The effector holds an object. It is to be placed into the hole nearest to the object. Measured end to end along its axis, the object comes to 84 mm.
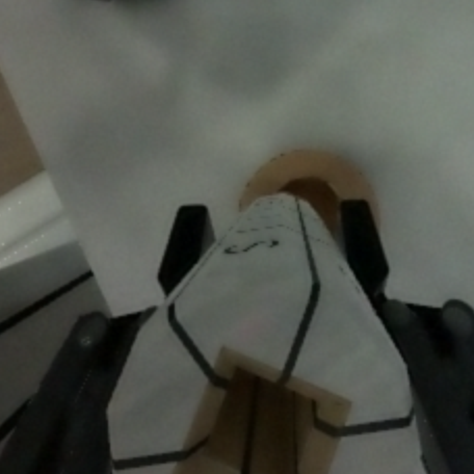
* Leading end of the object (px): [279, 235]
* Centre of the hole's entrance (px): [308, 220]
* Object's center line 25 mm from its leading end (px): [277, 257]
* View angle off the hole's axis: 11 degrees
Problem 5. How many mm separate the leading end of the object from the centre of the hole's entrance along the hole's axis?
Can't tell exactly from nearly end-on: roughly 9 to 24 mm. A look from the side would settle it.
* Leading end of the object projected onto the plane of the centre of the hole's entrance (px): [279, 227]
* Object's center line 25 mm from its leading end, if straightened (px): [279, 257]
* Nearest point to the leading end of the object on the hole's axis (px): [312, 228]
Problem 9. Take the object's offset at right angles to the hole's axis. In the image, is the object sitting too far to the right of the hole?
No
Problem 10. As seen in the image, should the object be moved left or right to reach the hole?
Right
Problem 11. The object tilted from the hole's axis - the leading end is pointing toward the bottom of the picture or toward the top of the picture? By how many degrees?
0 degrees
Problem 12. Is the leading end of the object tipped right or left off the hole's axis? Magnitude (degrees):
1 degree right
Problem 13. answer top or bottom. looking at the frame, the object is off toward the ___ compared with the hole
bottom
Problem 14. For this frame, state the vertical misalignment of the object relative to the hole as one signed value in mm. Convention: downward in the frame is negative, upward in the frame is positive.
-2.4 mm
